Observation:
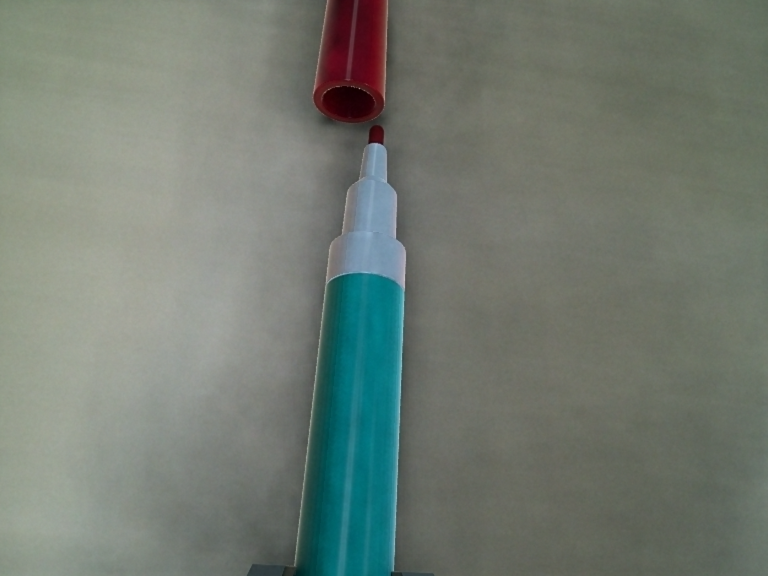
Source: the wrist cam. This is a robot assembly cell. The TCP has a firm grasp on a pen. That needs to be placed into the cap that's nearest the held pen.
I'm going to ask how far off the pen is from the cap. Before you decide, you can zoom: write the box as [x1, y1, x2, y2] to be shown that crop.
[300, 20, 550, 270]
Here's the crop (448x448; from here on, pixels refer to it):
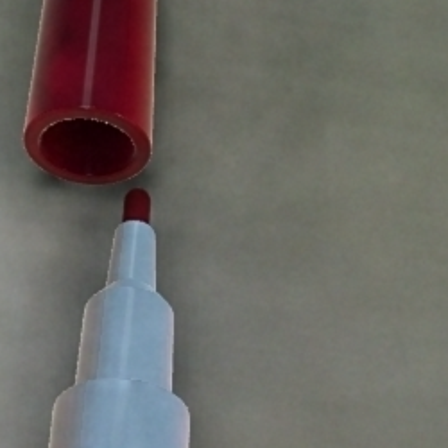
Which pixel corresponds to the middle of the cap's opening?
(87, 149)
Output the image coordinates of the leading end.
(138, 192)
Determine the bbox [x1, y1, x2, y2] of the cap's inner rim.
[40, 120, 134, 177]
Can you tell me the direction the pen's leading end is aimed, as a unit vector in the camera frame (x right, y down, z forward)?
[0.05, -0.89, 0.46]
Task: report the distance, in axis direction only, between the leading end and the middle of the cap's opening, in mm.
4 mm
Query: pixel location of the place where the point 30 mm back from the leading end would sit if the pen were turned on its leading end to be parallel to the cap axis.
(122, 405)
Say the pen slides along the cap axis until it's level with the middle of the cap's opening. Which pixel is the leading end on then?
(139, 167)
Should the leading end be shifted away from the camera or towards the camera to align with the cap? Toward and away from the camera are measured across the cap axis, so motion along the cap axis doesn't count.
towards
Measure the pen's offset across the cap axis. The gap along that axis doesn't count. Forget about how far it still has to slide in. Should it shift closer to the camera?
Yes
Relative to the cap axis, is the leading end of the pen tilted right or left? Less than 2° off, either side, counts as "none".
none
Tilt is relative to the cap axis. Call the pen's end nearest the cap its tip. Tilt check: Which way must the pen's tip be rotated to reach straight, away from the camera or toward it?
The tip must be rotated 11° toward the camera.
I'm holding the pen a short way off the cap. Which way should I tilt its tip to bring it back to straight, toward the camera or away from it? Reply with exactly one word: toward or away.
toward
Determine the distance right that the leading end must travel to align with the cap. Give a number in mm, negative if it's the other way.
-7
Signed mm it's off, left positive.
-7 mm
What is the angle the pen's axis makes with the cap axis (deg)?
11°
